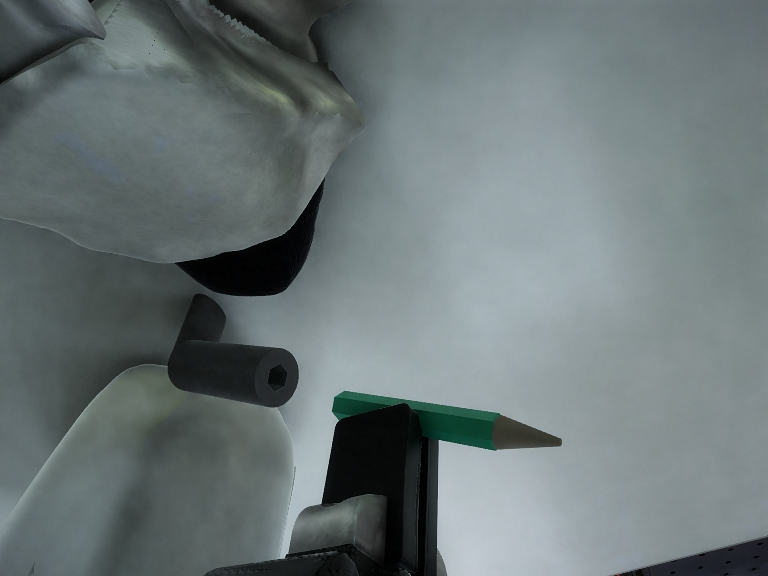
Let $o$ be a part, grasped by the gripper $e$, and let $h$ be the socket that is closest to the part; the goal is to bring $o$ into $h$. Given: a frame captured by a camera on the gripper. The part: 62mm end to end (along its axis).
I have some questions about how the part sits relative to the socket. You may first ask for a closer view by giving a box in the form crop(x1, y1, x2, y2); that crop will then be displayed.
crop(180, 240, 430, 490)
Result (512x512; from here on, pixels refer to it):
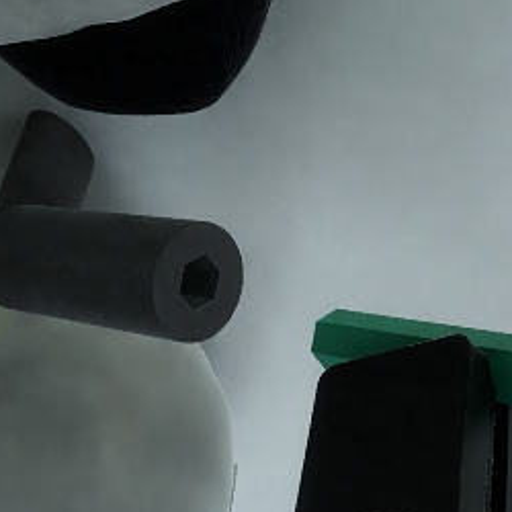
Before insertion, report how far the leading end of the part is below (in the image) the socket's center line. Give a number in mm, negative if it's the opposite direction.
5.2
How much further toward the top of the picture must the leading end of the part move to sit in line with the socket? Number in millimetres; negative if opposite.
5.2
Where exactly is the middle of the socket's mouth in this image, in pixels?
(200, 282)
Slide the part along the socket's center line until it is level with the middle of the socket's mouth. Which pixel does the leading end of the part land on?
(161, 310)
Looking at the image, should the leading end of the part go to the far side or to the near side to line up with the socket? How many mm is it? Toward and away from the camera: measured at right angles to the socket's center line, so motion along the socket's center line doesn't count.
Far side, 6.8 mm
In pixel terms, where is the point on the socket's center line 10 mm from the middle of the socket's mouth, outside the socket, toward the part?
(243, 288)
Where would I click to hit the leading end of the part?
(328, 338)
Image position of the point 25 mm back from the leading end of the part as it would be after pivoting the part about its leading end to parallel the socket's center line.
(480, 365)
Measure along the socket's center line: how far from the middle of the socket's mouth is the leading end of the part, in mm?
34.8 mm
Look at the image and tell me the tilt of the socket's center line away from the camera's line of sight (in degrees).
43°
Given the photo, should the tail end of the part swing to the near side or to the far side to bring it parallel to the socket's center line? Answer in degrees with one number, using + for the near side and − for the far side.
0
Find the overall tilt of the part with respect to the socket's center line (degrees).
0°
